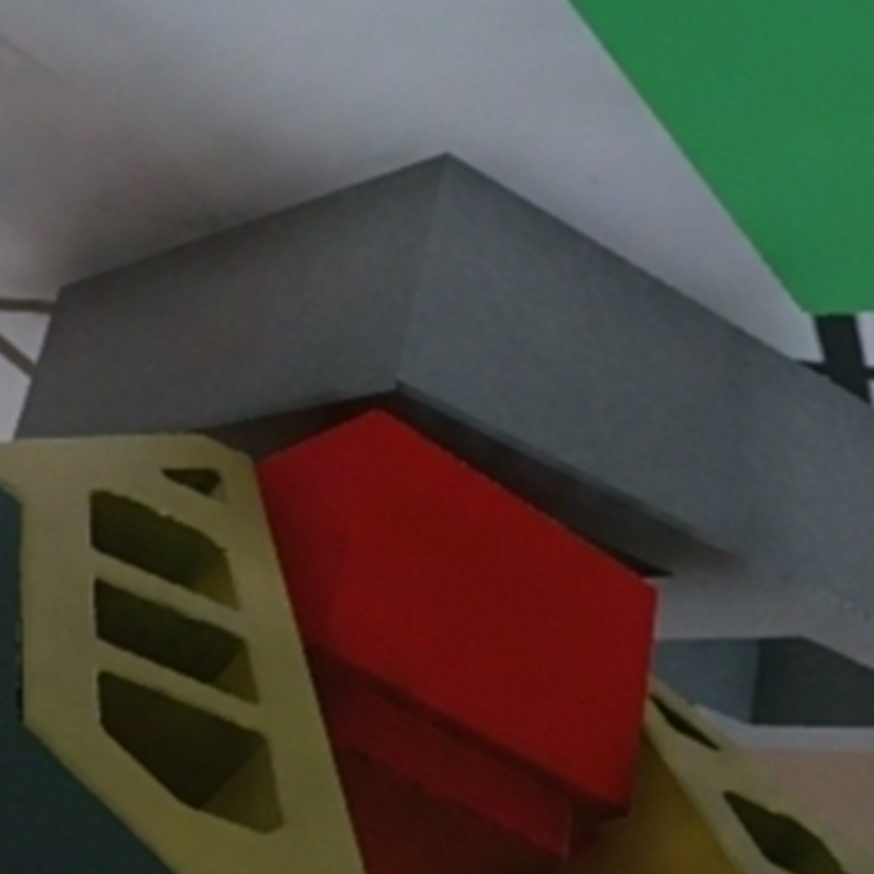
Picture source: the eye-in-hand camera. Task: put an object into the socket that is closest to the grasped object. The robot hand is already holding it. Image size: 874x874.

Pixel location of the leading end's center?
(396, 550)
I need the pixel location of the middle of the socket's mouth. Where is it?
(405, 526)
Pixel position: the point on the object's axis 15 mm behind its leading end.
(359, 717)
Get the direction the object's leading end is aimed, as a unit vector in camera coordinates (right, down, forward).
[0.19, -0.78, 0.59]
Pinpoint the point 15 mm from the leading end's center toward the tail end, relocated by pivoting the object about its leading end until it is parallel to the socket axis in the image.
(358, 728)
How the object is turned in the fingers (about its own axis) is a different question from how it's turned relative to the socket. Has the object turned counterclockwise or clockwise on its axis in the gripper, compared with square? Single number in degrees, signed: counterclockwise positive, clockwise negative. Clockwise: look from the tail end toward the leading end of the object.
-8
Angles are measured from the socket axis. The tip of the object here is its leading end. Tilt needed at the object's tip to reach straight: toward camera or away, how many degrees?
Toward, 13°
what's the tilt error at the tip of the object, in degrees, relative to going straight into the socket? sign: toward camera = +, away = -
-13°
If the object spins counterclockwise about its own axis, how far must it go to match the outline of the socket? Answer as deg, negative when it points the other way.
-2
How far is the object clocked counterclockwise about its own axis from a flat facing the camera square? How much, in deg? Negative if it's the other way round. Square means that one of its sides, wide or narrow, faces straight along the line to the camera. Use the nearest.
-36
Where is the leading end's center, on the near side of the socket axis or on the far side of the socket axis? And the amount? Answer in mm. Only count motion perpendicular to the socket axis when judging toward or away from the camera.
Near side, 19 mm
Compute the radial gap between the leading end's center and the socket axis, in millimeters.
19 mm
